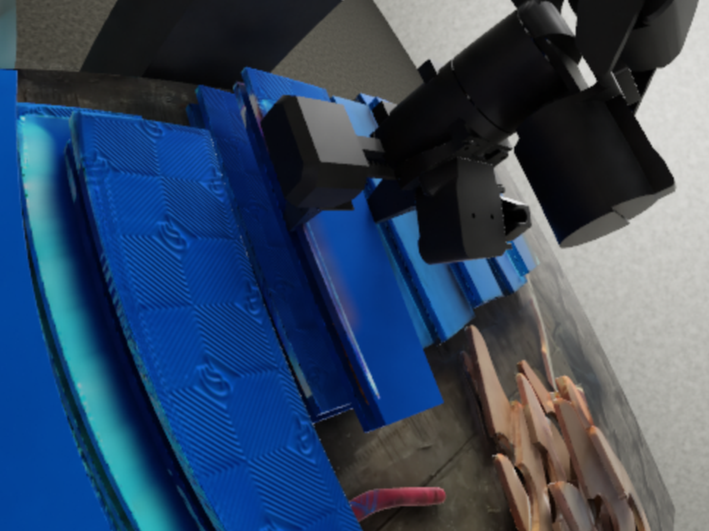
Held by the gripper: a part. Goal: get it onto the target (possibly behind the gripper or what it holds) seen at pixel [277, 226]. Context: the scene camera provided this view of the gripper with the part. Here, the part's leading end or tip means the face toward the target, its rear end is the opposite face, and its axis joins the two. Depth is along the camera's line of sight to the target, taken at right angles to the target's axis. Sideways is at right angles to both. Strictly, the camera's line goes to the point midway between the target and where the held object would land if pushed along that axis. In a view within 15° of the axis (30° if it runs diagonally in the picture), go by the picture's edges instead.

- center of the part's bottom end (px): x=317, y=239
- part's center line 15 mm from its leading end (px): x=328, y=229
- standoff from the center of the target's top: 24.9 mm
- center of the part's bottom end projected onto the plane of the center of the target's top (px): x=296, y=256
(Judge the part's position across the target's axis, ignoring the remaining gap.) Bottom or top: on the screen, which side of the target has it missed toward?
bottom
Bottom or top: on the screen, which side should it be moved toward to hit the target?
top
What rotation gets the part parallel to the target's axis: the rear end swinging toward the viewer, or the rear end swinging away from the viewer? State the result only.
away
